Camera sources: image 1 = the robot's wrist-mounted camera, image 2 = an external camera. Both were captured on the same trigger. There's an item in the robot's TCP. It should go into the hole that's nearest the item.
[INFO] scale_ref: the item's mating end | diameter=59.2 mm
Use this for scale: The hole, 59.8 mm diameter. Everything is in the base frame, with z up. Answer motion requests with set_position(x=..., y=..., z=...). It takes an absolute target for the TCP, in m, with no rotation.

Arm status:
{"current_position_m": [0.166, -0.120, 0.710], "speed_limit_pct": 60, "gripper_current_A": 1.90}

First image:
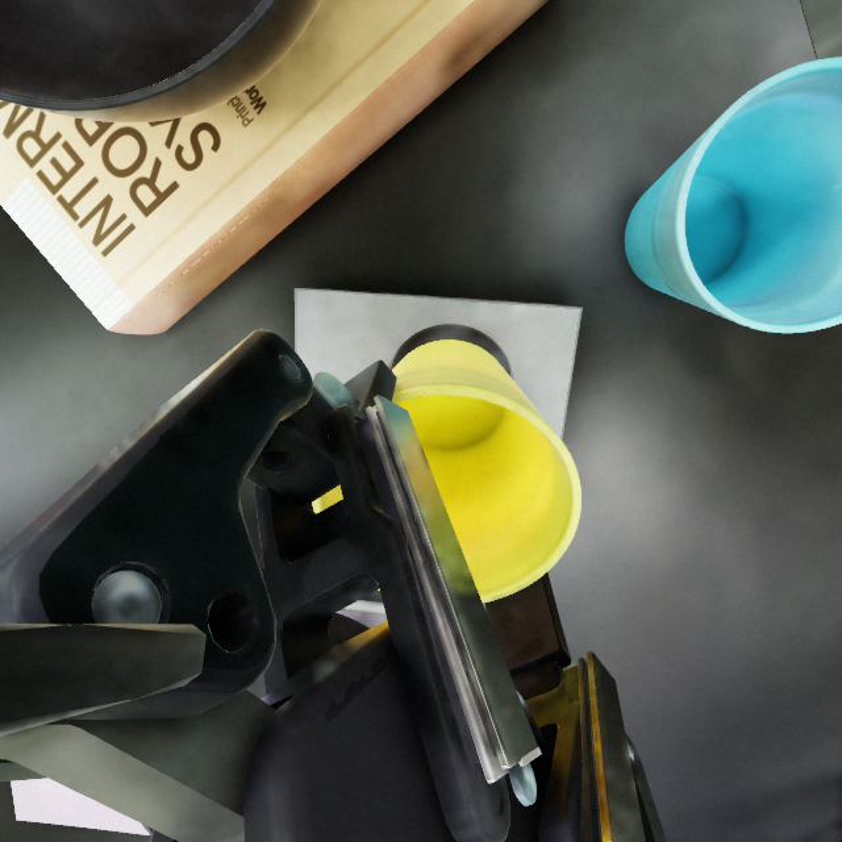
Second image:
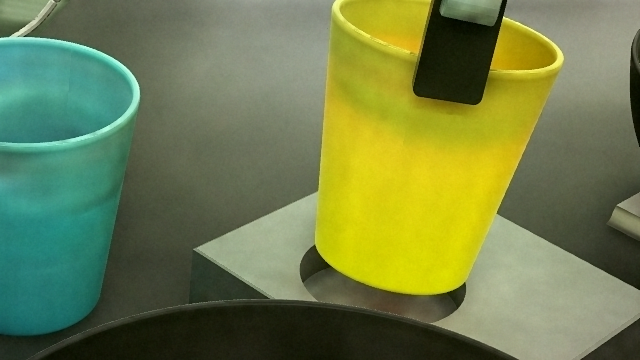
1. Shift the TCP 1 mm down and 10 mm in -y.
set_position(x=0.166, y=-0.130, z=0.709)
